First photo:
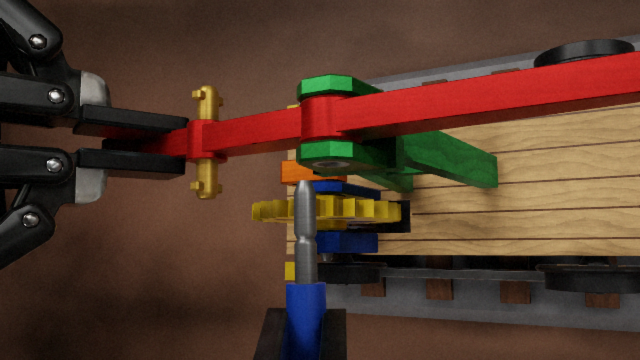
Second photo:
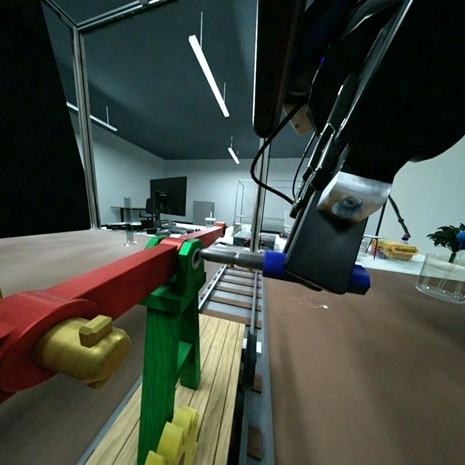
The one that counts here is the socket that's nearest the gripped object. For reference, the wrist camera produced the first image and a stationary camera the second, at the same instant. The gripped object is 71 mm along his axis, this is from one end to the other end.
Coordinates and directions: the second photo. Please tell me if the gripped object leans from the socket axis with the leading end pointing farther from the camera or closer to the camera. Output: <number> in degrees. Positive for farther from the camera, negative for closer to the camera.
-0.9

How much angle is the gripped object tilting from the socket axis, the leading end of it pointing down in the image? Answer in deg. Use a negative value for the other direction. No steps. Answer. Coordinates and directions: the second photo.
-1.1

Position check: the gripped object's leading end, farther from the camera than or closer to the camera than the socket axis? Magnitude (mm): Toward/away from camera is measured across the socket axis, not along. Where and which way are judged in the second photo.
Closer, 8 mm
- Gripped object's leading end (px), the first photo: [304, 181]
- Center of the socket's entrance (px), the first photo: [330, 164]
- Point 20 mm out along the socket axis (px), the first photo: [331, 227]
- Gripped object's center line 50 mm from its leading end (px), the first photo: [307, 345]
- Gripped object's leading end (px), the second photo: [201, 253]
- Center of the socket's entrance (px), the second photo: [196, 258]
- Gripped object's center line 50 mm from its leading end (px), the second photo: [305, 270]
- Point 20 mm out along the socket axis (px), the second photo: [230, 263]
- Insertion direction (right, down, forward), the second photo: [-0.98, -0.11, 0.18]
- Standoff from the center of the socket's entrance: 6 mm
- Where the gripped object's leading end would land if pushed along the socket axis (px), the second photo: [191, 251]
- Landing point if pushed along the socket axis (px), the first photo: [304, 163]

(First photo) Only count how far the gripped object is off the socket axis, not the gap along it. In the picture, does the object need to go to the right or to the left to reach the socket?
It needs to go to the right.
